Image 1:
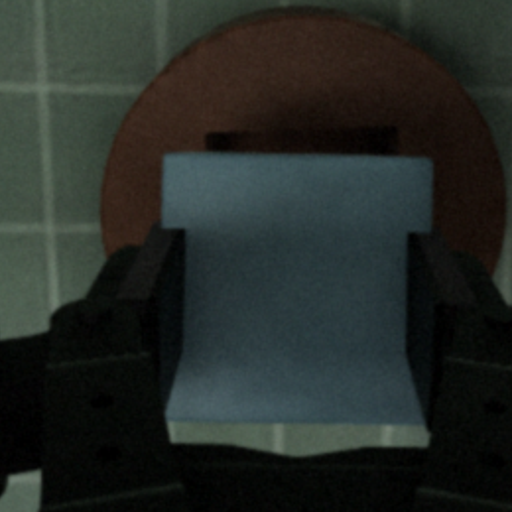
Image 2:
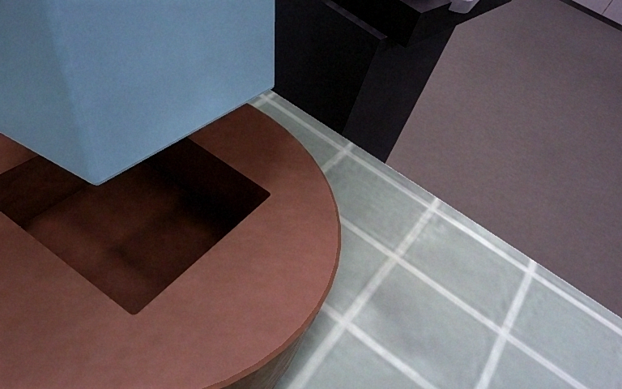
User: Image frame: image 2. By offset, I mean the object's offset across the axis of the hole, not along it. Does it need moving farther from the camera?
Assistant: Yes.
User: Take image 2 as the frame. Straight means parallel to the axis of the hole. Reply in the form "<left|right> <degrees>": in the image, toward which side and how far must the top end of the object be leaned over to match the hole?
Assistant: right 10
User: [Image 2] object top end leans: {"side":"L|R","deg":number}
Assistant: {"side":"L","deg":10}
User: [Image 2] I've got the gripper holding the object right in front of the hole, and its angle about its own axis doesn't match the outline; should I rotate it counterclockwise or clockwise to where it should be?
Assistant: Rotate it 3° counterclockwise.
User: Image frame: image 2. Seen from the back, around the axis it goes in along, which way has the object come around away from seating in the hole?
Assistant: Clockwise
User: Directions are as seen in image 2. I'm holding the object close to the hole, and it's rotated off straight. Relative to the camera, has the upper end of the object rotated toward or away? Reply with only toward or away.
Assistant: away
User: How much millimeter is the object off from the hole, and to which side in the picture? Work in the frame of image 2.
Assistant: 5 mm to the left
